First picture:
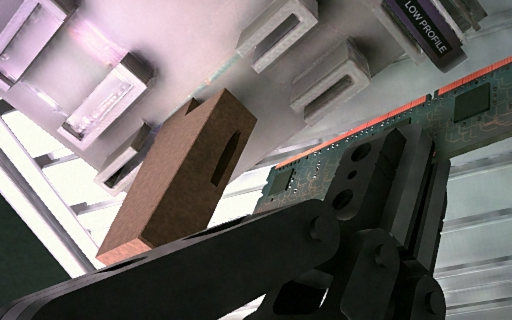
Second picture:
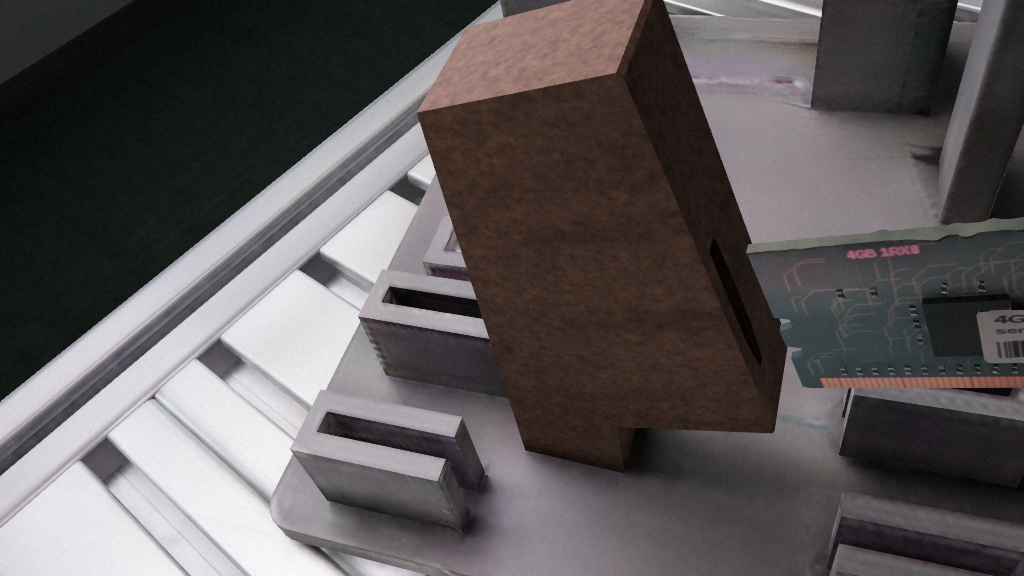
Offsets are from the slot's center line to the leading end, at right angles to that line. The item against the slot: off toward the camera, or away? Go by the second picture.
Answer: toward the camera
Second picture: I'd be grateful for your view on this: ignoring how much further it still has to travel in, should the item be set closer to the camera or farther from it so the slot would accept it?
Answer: farther
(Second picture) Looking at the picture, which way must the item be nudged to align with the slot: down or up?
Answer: Up
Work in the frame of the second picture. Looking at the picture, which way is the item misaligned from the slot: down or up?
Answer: Down
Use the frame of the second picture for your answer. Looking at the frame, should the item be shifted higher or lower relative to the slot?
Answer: Higher
